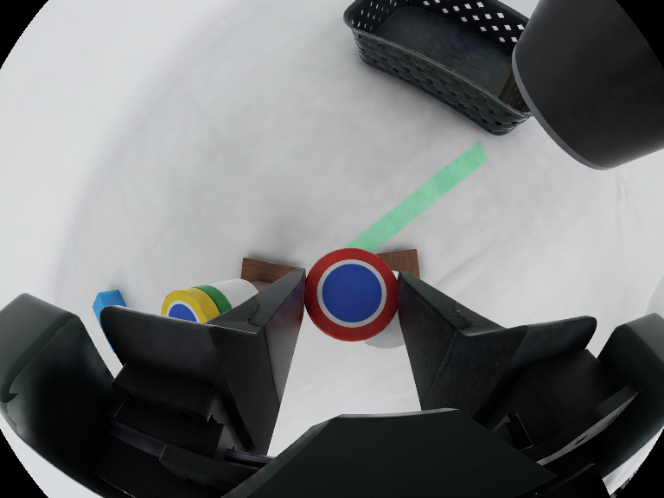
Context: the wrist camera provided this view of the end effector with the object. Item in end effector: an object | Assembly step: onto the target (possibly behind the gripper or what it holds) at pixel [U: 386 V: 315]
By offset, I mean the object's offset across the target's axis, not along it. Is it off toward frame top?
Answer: Yes
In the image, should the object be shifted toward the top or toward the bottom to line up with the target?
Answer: Toward the bottom
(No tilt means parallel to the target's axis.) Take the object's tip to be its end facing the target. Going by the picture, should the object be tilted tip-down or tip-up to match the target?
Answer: tip-up
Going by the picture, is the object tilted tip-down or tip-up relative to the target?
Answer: tip-down
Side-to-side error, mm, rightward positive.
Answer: -17.5 mm
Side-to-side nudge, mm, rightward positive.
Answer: 17.5 mm
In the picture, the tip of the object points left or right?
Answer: left
